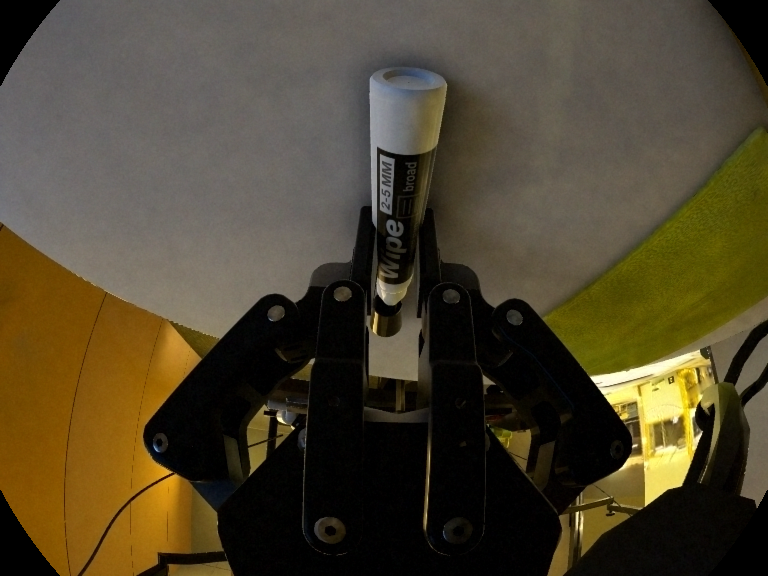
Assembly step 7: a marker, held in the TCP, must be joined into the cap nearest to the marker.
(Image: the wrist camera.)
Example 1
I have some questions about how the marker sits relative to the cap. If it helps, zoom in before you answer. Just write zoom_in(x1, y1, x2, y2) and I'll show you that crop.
zoom_in(340, 240, 450, 350)
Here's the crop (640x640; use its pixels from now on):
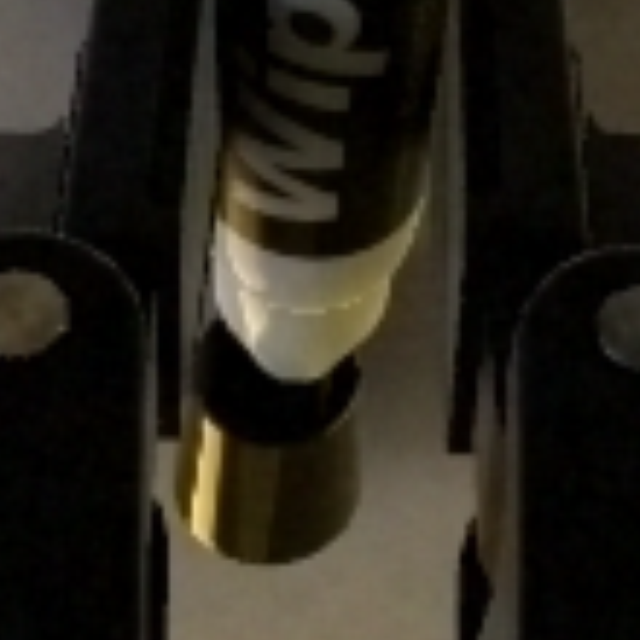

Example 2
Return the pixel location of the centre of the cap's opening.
(275, 370)

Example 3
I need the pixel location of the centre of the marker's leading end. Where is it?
(296, 340)

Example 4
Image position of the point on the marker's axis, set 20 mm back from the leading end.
(307, 220)

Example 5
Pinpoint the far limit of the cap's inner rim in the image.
(282, 299)

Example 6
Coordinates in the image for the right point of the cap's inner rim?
(358, 377)

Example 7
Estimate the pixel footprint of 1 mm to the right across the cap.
11.3

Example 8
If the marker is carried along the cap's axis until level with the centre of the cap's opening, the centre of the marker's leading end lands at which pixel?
(295, 353)

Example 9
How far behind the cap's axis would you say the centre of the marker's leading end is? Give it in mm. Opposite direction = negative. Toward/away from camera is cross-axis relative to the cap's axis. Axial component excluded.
2

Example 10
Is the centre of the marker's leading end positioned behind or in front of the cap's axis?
behind

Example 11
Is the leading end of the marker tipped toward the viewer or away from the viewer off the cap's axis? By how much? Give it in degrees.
1.1° away
